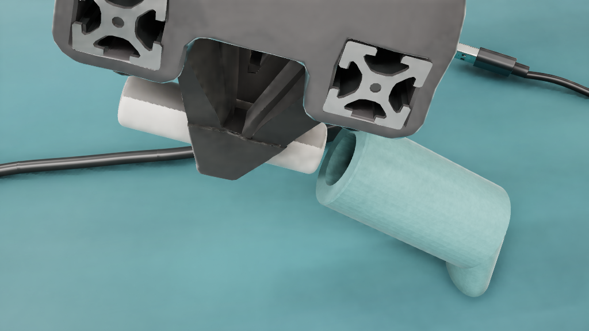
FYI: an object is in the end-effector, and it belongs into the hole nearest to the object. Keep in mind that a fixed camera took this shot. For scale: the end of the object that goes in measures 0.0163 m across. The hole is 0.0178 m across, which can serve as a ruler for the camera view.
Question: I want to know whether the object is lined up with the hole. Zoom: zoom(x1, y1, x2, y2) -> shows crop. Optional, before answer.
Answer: zoom(90, 0, 400, 310)
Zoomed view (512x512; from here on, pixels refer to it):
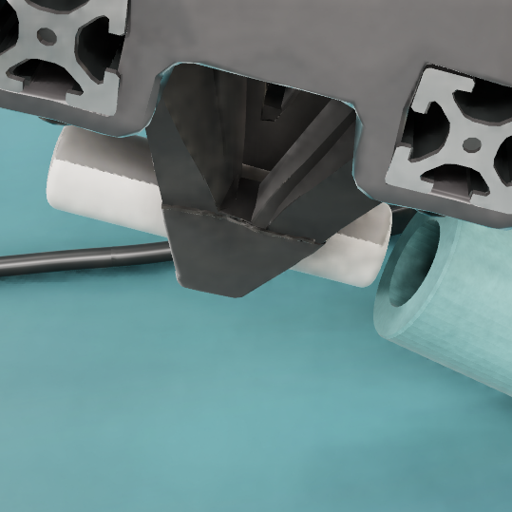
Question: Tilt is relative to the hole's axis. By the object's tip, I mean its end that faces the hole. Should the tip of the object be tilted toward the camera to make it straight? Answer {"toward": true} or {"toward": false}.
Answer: {"toward": false}
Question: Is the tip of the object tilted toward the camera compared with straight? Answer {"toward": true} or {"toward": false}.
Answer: {"toward": true}
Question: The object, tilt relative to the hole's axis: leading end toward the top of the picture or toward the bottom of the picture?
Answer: Up
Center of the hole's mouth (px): (413, 262)
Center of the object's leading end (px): (381, 247)
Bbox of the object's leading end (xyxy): [367, 204, 394, 289]
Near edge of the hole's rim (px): (429, 270)
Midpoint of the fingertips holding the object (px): (239, 237)
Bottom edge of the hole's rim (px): (392, 306)
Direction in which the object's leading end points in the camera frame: [0.96, 0.25, 0.14]
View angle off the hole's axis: 70 degrees
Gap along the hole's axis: 6.9 mm
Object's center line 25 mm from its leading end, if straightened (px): (258, 187)
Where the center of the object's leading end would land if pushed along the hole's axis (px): (413, 262)
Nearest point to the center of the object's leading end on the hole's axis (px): (381, 247)
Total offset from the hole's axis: 0.5 mm
